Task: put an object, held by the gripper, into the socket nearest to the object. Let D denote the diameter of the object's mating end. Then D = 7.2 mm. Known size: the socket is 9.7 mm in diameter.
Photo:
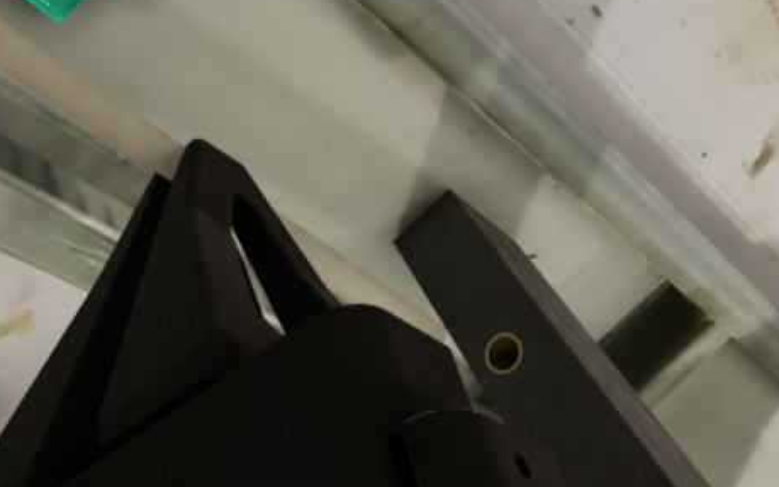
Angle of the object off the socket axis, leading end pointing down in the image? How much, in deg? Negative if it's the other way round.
1

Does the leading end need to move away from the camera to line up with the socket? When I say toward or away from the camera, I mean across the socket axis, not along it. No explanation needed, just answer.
yes

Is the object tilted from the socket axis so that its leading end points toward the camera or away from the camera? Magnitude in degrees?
2° toward

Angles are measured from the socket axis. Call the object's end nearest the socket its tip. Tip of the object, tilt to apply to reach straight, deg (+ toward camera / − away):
-2°
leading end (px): (435, 337)
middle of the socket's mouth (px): (503, 353)
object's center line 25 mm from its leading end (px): (374, 296)
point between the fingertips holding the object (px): (199, 165)
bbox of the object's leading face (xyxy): [424, 323, 447, 351]
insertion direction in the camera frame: [0.66, 0.53, 0.53]
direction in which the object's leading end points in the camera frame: [0.67, 0.55, 0.50]
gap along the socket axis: 0.0314 m
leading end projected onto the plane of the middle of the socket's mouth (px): (501, 378)
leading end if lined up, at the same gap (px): (438, 310)
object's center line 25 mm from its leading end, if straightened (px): (375, 299)
